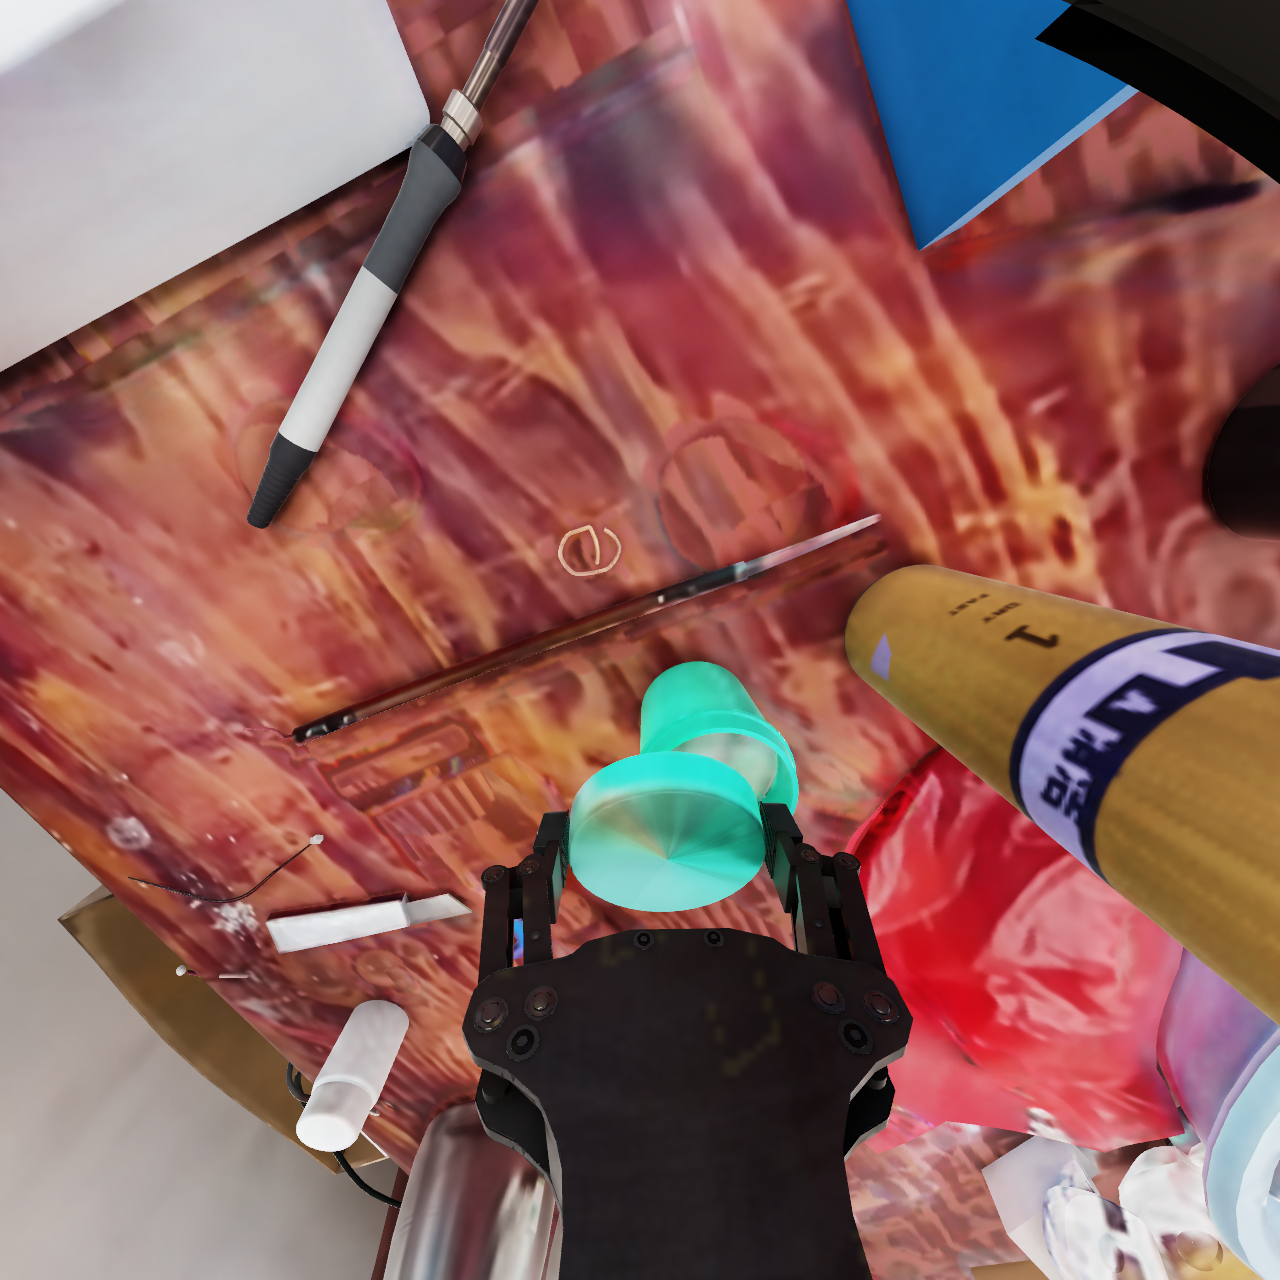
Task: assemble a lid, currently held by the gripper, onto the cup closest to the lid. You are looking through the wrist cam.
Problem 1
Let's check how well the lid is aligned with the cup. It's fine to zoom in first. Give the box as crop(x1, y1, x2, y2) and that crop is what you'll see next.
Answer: crop(410, 520, 870, 980)
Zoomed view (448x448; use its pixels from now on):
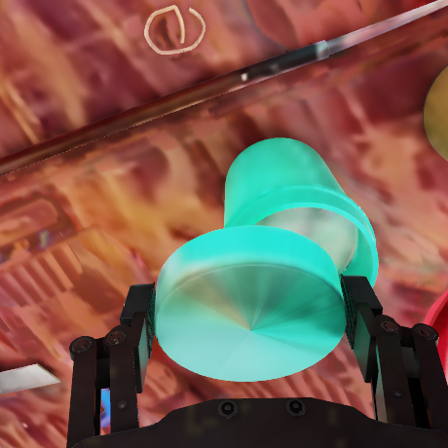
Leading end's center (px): (247, 291)
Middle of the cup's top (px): (301, 270)
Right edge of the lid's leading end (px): (338, 278)
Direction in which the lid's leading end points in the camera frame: [-0.02, -0.52, 0.85]
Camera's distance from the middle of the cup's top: 18.3 cm
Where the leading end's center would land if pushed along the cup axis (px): (246, 274)

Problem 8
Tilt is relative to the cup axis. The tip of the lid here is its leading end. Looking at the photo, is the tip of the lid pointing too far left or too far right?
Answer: It's pointing too far right.

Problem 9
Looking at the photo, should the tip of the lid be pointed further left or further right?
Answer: It should be pointed further left.

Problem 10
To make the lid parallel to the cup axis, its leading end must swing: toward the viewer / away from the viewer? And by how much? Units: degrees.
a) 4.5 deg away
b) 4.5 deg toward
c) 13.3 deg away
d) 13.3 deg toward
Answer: c

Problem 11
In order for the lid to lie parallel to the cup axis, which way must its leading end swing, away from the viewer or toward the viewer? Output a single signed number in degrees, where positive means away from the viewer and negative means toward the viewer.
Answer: 13.3
